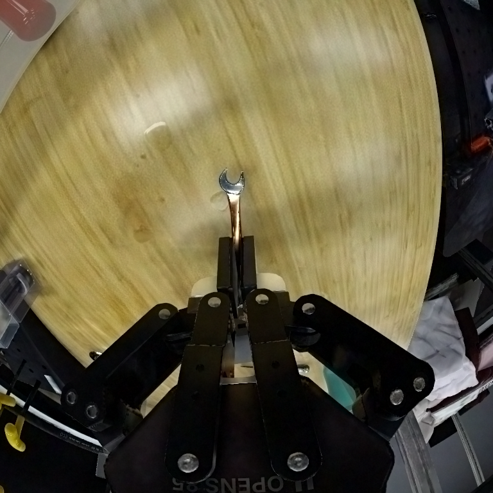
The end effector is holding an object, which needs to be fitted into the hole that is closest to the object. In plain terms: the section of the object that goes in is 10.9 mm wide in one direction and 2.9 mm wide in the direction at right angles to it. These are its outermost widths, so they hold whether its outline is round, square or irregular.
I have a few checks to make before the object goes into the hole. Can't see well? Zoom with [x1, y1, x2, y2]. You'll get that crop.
[200, 280, 300, 380]
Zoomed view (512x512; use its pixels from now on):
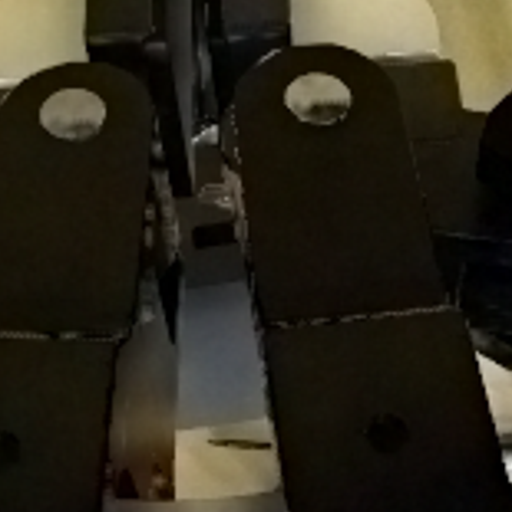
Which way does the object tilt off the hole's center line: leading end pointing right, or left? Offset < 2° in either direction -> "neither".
left
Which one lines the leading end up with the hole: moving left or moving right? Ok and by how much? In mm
left, 0.1 mm
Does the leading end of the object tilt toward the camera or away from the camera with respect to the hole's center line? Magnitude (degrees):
toward, 13°
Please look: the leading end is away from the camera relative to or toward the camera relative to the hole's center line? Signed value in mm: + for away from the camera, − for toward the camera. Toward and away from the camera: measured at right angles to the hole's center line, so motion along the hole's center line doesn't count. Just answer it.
0.1
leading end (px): [234, 204]
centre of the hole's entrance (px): [239, 230]
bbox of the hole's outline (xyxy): [192, 213, 286, 249]
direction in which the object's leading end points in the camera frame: [0.08, 0.94, 0.34]
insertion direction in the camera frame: [0.13, 0.83, 0.55]
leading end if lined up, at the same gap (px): [233, 205]
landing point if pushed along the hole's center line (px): [240, 230]
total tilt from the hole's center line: 14°
